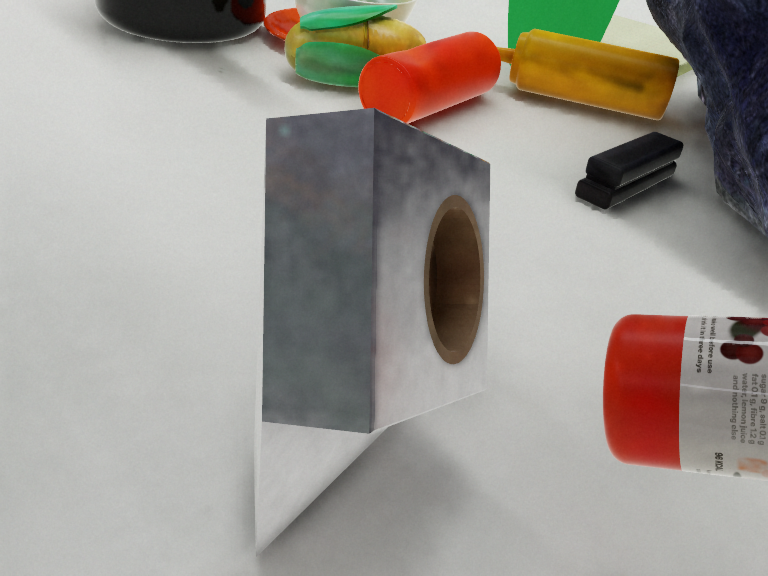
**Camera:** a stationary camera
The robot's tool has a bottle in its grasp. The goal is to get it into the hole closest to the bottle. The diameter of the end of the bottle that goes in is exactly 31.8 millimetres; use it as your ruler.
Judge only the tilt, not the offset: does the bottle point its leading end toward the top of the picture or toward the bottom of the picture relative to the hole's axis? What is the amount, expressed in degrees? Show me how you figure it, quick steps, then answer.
Leading end at (613, 387)
20 mm back along its center line: (714, 394)
If it were straight, that would be at (714, 394)
The difference has a component of 0.1 px toward the bottom of the picture
At about 4.93 px/mm, that's 0.1 / 4.93 = 0.0 mm
Its rear end leans asin(0.0 / 20) = 0° that way
Final answer: 0°
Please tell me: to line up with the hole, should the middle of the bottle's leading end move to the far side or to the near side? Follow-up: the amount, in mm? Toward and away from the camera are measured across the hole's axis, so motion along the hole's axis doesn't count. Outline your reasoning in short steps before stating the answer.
Leading end at (613, 387), hole at (456, 279)
Gap along the axis ≈ 35.0 mm
Pushed straight in, it lands at (460, 376)
Its miss has a component of 6.8 px to the far side
Scale that way ≈ 1.5 px/mm
Offset = 6.8 / 1.5 = 4.5 mm
Final answer: near side, 4.5 mm
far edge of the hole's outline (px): (480, 284)
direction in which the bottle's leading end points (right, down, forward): [-0.90, -0.02, 0.44]
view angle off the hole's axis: 69°
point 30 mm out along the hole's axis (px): (588, 281)
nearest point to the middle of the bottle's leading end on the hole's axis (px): (612, 281)
